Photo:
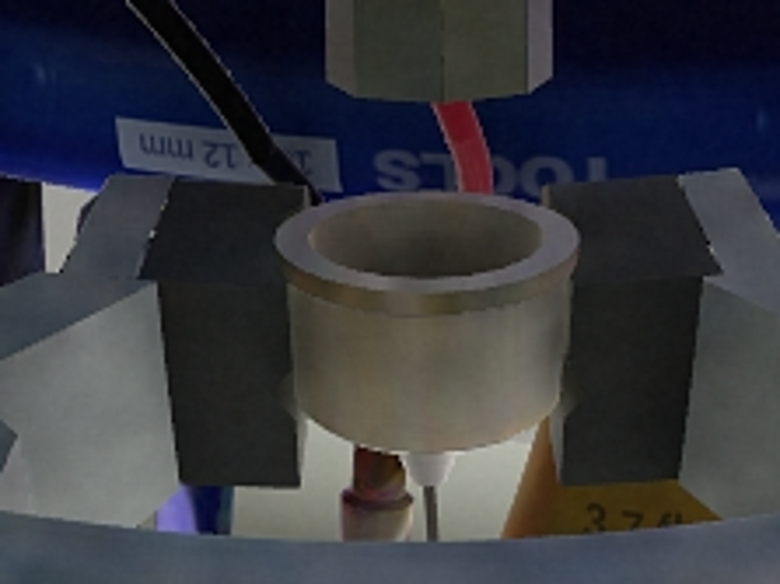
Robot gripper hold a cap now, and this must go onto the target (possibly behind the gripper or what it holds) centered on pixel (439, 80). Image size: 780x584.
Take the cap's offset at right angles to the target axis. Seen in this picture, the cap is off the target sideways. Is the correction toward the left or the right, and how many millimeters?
Toward the right, 1.0 mm

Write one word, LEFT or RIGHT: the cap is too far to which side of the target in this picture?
LEFT

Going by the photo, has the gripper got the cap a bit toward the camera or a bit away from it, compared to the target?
A bit away from the camera, 3.0 mm.

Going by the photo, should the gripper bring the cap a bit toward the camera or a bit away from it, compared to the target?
A bit toward the camera, 3.0 mm.

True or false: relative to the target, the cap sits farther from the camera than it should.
True

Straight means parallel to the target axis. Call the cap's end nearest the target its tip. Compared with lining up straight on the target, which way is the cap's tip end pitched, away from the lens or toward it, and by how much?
Toward the lens, 2°

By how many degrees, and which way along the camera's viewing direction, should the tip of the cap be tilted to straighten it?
2° away from the camera

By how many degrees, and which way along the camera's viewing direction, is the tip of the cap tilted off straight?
2° toward the camera
